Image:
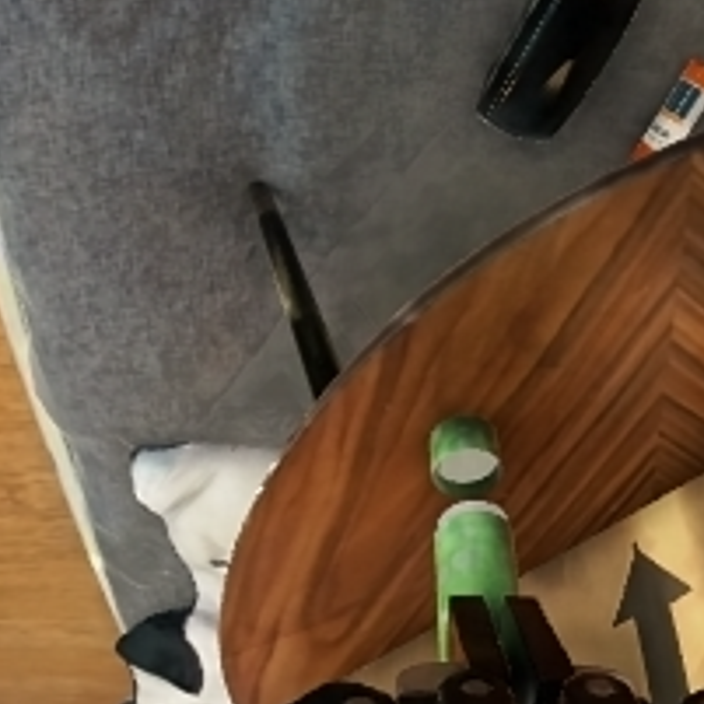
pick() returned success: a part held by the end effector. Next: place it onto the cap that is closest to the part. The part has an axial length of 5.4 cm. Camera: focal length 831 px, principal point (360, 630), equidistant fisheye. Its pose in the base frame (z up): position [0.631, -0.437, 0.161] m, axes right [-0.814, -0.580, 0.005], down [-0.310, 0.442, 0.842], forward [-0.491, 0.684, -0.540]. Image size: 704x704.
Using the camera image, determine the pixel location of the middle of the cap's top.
(466, 461)
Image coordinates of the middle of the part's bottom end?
(472, 520)
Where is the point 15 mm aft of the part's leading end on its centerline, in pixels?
(477, 572)
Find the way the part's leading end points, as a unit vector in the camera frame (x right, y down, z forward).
[0.00, -0.85, 0.53]
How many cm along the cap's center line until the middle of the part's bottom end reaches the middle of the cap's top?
2.65 cm
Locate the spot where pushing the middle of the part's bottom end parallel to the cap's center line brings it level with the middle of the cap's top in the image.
(462, 441)
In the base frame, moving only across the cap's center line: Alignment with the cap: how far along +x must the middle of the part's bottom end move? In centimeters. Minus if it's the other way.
-0.55
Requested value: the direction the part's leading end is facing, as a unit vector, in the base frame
[0.00, -0.02, -1.00]
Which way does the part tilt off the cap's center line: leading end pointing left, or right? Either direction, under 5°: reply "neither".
neither
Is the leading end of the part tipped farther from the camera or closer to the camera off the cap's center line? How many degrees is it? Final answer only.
1° closer
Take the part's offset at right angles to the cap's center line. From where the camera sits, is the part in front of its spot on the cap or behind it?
in front
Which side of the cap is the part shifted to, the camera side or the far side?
The camera side, 7.5 mm.
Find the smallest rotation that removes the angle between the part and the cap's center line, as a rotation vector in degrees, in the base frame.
[1, 0, 0]
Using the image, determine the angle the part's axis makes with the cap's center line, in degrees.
1
